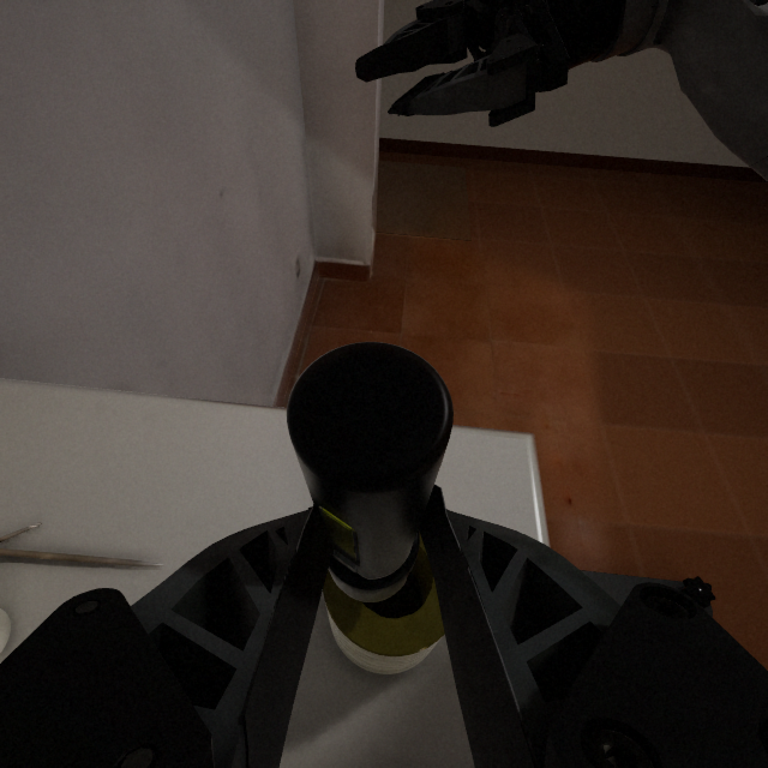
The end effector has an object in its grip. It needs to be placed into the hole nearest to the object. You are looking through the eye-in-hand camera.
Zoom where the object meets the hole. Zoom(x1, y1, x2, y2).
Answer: zoom(150, 310, 540, 700)
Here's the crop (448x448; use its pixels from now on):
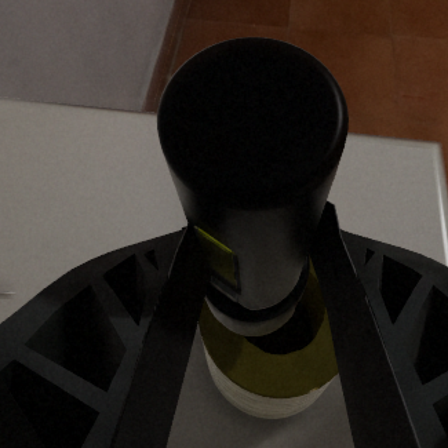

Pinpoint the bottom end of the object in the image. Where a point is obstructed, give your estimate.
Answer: (253, 286)

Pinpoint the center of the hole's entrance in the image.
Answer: (279, 304)

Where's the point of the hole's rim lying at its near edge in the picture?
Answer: (272, 354)

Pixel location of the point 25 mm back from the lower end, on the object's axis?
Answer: (253, 269)

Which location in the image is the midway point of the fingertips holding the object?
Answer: (253, 213)

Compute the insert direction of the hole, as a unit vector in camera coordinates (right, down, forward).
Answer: [-0.05, 0.62, 0.78]

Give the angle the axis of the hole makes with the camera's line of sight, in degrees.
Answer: 16 degrees

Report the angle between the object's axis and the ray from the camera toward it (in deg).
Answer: 11 degrees

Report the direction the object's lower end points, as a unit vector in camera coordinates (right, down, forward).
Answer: [-0.02, 0.53, 0.85]

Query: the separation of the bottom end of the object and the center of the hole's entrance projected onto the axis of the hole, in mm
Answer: 20 mm

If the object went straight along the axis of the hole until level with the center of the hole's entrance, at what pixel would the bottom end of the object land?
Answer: (252, 304)

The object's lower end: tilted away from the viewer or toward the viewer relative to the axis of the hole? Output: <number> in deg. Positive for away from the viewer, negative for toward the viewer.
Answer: 7

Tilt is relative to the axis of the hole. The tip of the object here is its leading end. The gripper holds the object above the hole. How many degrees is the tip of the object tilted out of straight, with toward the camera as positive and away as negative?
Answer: -7°

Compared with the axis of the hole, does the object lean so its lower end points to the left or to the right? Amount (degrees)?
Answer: 0 degrees

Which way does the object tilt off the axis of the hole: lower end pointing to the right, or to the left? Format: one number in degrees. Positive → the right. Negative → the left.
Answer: 0

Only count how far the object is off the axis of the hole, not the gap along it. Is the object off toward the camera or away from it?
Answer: toward
